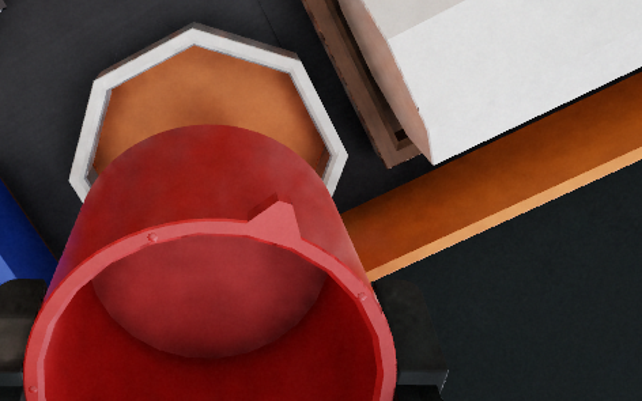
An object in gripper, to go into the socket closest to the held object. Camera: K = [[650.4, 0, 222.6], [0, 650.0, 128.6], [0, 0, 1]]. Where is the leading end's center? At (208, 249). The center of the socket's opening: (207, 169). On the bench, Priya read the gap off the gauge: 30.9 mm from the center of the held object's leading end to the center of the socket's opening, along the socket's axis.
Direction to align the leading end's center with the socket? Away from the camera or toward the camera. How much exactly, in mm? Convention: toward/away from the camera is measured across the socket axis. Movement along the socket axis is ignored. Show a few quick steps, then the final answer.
Leading end at (208, 249), socket at (207, 169)
Gap along the axis ≈ 30.9 mm
Pushed straight in, it lands at (211, 191)
Its miss has a component of 22.6 px away from the camera
Scale that way ≈ 3.64 px/mm
Offset = 22.6 / 3.64 = 6.2 mm
So: 6.2 mm toward

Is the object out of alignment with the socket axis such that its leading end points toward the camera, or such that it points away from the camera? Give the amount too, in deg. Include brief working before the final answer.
Leading end at (208, 249)
30 mm back along its center line: (210, 337)
If it were straight, that would be at (205, 334)
The difference has a component of 2.7 px away from the camera
At about 5.12 px/mm, that's 2.7 / 5.12 = 0.5 mm
Its tail end leans asin(0.5 / 30) = 1° that way, so its leading end points toward the camera
So: 1° toward

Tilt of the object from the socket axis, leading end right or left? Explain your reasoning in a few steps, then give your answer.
Leading end at (208, 249)
30 mm back along its center line: (210, 337)
If it were straight, that would be at (205, 334)
The difference has a component of 4.8 px right
At about 5.97 px/mm, that's 4.8 / 5.97 = 0.8 mm
Its tail end leans asin(0.8 / 30) = 2° that way, so its leading end points left
So: Left
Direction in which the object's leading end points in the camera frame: [-0.03, -0.32, 0.95]
